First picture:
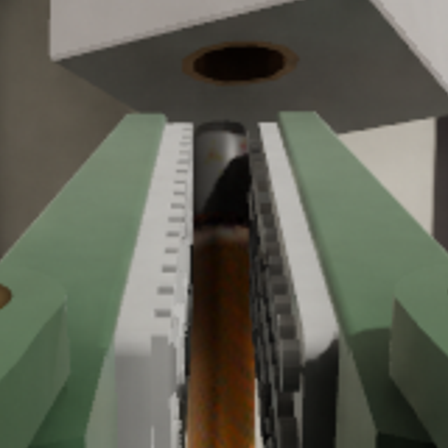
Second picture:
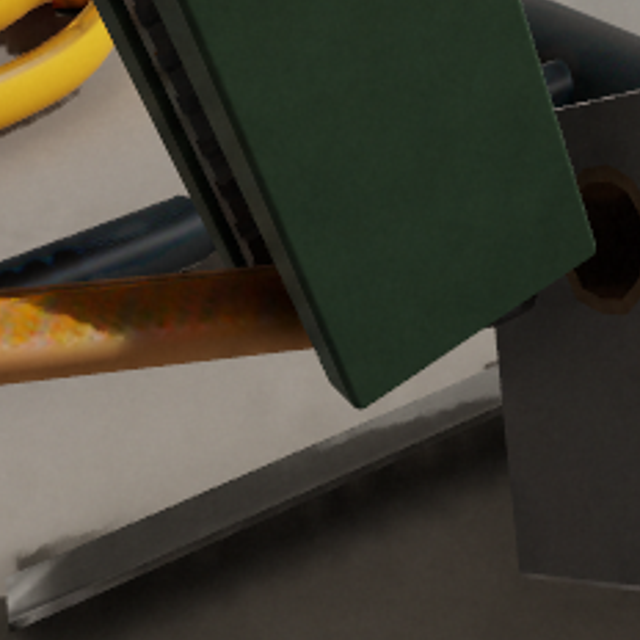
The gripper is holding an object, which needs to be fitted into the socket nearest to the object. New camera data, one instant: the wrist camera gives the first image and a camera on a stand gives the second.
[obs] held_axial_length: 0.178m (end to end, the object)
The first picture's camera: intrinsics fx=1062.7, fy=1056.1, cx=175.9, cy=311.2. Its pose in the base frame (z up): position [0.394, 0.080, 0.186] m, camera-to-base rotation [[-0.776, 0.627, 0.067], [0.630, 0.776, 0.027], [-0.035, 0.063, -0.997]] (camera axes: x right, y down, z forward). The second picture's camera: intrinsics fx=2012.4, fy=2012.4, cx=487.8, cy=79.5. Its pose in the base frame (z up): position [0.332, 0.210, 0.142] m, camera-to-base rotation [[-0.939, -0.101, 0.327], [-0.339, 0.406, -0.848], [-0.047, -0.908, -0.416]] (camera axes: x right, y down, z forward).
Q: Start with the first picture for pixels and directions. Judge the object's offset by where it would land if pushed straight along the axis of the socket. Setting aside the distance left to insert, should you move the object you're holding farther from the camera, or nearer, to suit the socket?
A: Nearer
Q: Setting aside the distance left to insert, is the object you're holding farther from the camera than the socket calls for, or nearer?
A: Farther
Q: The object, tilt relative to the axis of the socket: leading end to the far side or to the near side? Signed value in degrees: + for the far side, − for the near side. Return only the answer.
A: 0
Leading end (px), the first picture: [220, 129]
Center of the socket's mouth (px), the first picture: [239, 64]
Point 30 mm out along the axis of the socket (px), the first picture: [243, 309]
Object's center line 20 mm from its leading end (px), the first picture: [220, 287]
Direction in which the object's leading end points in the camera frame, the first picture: [0.01, -0.98, 0.18]
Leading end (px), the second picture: [518, 283]
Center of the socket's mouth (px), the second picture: [604, 241]
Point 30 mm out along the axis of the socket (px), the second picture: [294, 269]
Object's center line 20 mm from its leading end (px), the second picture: [311, 302]
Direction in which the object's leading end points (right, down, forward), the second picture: [0.84, -0.02, 0.54]
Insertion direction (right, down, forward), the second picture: [0.84, -0.03, 0.55]
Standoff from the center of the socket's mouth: 7 mm
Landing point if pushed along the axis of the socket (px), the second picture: [580, 276]
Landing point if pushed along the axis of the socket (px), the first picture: [219, 79]
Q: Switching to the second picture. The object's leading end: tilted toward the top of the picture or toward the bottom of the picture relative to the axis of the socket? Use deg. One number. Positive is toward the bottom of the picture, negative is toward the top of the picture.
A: 0
